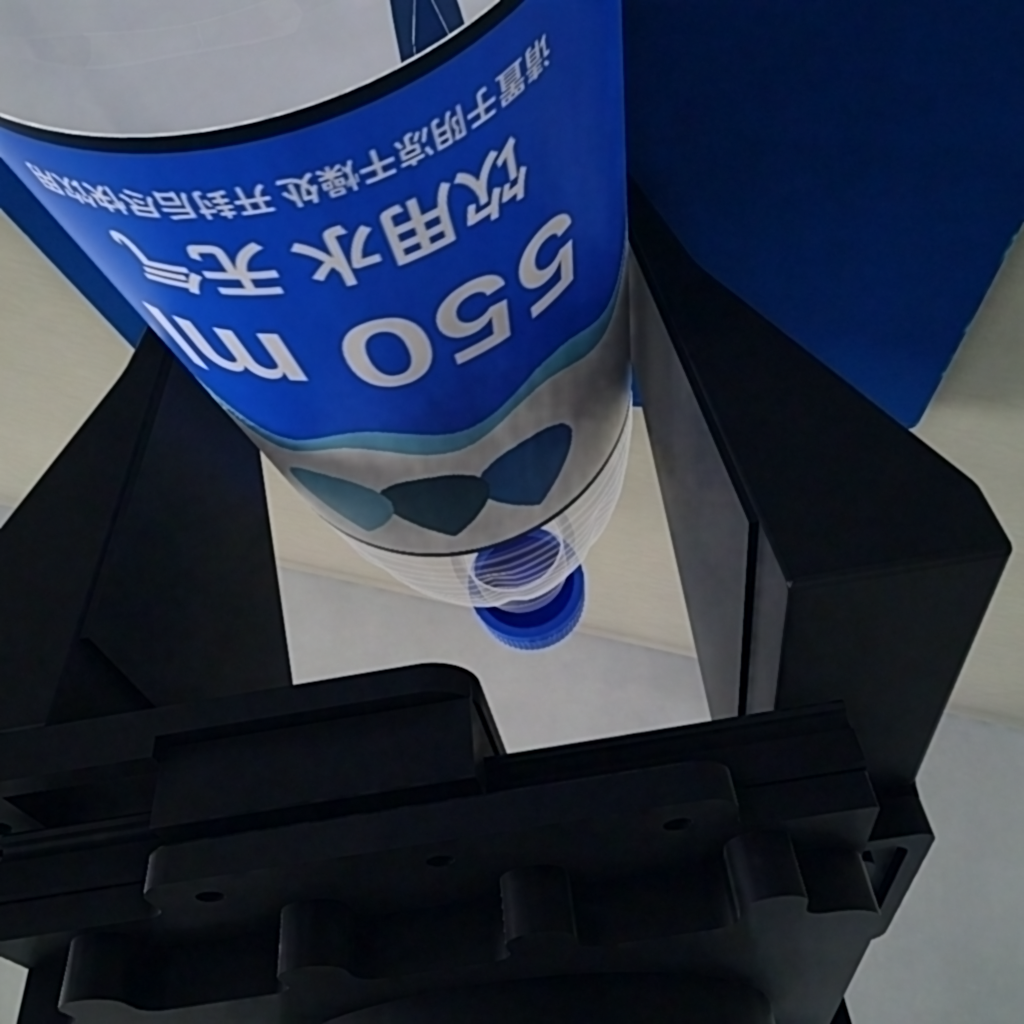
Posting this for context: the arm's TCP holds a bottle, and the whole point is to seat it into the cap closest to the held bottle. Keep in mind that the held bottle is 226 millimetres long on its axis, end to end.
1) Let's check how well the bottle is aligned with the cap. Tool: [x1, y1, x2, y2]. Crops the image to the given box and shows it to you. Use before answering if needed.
[400, 390, 680, 670]
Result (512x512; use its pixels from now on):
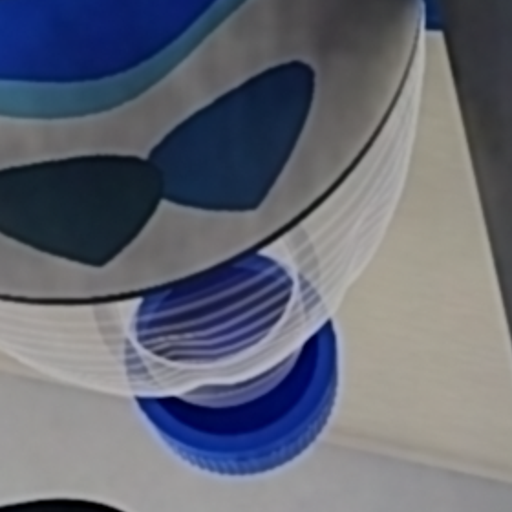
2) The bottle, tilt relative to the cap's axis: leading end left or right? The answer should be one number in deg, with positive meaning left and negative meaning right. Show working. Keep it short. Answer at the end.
Leading end at (220, 324)
50 mm back along its center line: (167, 191)
If it were straight, that would be at (172, 186)
The difference has a component of 6.5 px left
At about 8.33 px/mm, that's 6.5 / 8.33 = 0.8 mm
Its rear end leans asin(0.8 / 50) = 1° that way, so its leading end points right
Answer: -1
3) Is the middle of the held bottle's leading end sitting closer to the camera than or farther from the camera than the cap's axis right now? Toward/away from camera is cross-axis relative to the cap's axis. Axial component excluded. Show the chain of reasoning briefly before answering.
Leading end at (220, 324), cap at (229, 349)
Gap along the axis ≈ 1.7 mm
Pushed straight in, it lands at (221, 328)
Its miss has a component of 22.1 px farther from the camera
Scale that way ≈ 6.37 px/mm
Offset = 22.1 / 6.37 = 3.5 mm
Answer: Farther
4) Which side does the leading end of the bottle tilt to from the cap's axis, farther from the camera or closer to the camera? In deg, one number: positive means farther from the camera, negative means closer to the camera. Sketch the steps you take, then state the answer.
Leading end at (220, 324)
50 mm back along its center line: (167, 191)
If it were straight, that would be at (172, 186)
The difference has a component of 3.6 px closer to the camera
At about 7.52 px/mm, that's 3.6 / 7.52 = 0.5 mm
Its rear end leans asin(0.5 / 50) = 1° that way, so its leading end points farther from the camera
Answer: 1
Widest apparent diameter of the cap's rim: 177 px
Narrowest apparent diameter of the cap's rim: 166 px
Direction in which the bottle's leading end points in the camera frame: [0.13, 0.37, 0.92]
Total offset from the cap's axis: 3.5 mm
